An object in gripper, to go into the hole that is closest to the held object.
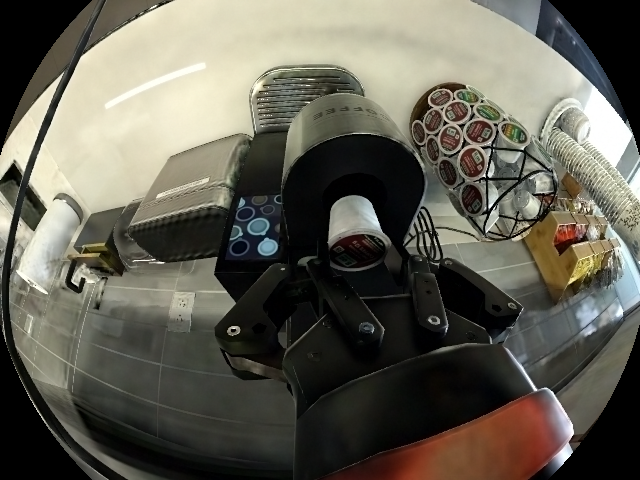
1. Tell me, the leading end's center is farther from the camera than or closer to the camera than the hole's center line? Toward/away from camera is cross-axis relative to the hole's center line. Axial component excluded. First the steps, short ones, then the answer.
Leading end at (351, 210), hole at (355, 199)
Gap along the axis ≈ 2.7 mm
Pushed straight in, it lands at (351, 208)
Its miss has a component of 7.5 px farther from the camera
Scale that way ≈ 0.83 px/mm
Offset = 7.5 / 0.83 = 9.0 mm
Answer: Farther
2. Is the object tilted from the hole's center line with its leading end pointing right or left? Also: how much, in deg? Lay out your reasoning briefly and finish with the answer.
Leading end at (351, 210)
30 mm back along its center line: (355, 237)
If it were straight, that would be at (356, 238)
The difference has a component of 1.3 px left
At about 1.3 px/mm, that's 1.3 / 1.3 = 1.0 mm
Its back end leans asin(1.0 / 30) = 2° that way, so its leading end points right
Answer: Right, 2 degrees
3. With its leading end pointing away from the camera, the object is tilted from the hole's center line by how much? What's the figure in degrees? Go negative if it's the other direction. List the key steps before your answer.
If it were straight, the object would be seen about 47° from end-on
It's seen about 43° from end-on
Its back end leans 47 - 43 = 4° closer to the camera, so its leading end points farther from the camera
Answer: 4
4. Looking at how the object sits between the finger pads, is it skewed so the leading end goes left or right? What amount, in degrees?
Right, 1 degree
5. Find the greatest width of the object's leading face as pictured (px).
41 px
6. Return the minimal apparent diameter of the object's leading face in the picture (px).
30 px
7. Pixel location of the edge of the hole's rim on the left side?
(322, 206)
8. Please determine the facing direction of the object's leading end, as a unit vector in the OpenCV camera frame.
[0.00, -0.77, 0.64]
